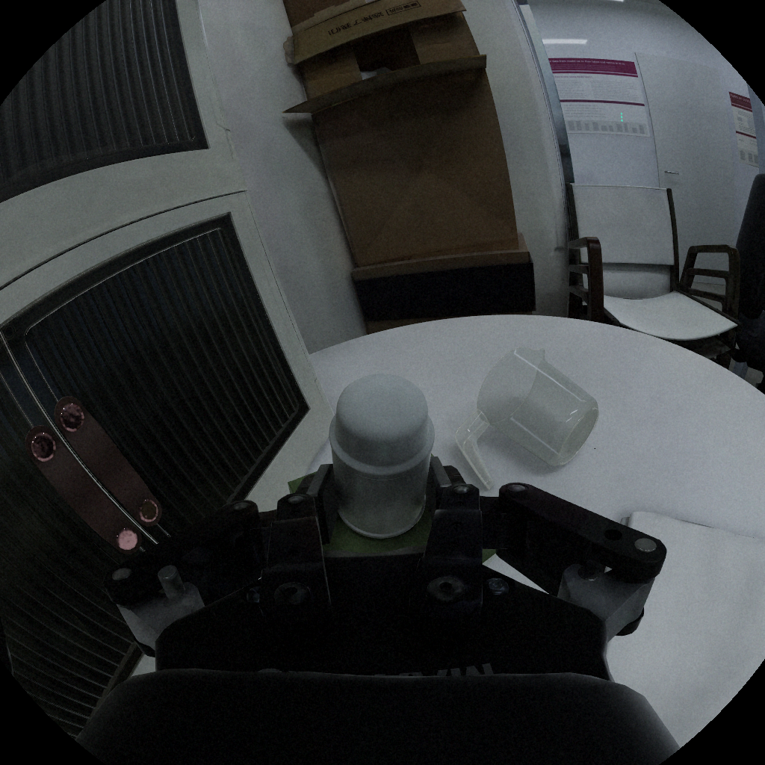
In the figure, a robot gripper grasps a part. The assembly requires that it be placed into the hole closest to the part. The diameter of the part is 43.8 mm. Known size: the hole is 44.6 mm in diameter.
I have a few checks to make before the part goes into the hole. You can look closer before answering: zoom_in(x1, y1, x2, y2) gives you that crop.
zoom_in(260, 330, 530, 600)
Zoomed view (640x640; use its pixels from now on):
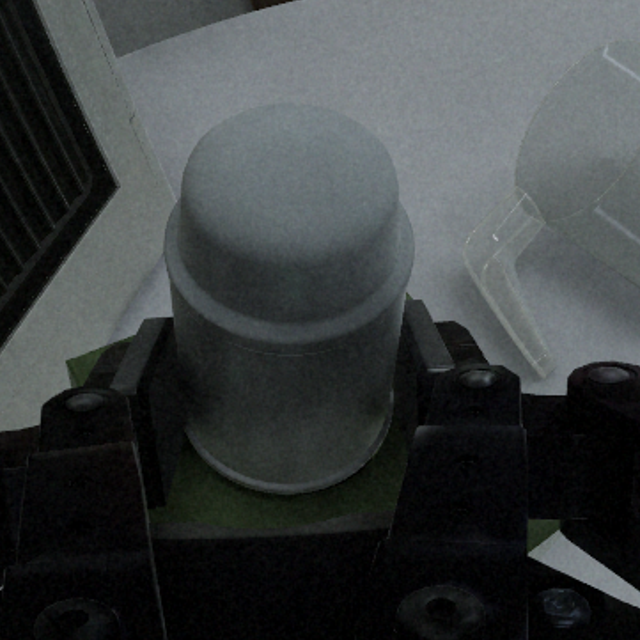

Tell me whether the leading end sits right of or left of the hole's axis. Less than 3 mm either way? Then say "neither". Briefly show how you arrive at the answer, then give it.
Leading end at (285, 397), hole at (285, 401)
Gap along the axis ≈ 5.0 mm
Pushed straight in, it lands at (283, 409)
Its miss has a component of 0.5 px left
Scale that way ≈ 4.74 px/mm
Offset = 0.5 / 4.74 = 0.1 mm
=> neither

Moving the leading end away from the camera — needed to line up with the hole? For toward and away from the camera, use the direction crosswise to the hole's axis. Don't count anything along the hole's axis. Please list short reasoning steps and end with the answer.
Leading end at (285, 397), hole at (285, 401)
Gap along the axis ≈ 5.0 mm
Pushed straight in, it lands at (283, 409)
Its miss has a component of 8.6 px toward the camera
Scale that way ≈ 3.96 px/mm
Offset = 8.6 / 3.96 = 2.2 mm
=> Yes

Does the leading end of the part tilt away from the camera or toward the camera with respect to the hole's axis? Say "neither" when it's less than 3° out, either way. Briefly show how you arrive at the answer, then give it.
If it were straight, the part would be seen about 32° from end-on
It's seen about 26° from end-on
Its back end leans 32 - 26 = 6° toward the camera, so its leading end points away from the camera
=> Away

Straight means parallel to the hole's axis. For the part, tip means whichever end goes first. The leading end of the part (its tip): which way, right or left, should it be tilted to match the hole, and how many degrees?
Left, 3°

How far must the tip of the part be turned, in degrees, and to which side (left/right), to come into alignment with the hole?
3 degrees, left
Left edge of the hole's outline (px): (182, 383)
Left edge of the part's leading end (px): (181, 381)
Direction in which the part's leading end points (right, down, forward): [-0.03, 0.73, 0.69]
